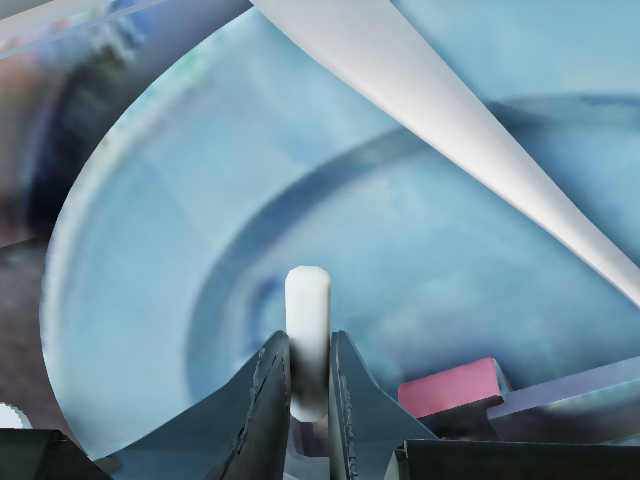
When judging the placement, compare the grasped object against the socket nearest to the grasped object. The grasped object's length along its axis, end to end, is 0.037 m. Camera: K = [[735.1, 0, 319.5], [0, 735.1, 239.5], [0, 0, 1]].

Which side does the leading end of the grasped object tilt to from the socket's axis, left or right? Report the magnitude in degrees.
5° left
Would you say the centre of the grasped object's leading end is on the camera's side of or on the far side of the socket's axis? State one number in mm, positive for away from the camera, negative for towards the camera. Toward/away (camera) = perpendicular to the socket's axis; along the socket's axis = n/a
+3.5
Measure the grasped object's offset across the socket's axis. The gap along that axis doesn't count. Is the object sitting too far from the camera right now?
Yes
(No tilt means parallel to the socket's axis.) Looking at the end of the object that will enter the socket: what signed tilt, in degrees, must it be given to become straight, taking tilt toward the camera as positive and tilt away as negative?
-5°
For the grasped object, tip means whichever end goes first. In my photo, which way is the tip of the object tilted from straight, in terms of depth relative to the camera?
Toward the camera
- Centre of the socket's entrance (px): (321, 435)
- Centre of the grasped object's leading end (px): (309, 415)
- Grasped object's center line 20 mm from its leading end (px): (308, 341)
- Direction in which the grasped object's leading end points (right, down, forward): [0.00, 0.85, 0.53]
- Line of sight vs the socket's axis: 38°
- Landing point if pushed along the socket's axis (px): (310, 423)
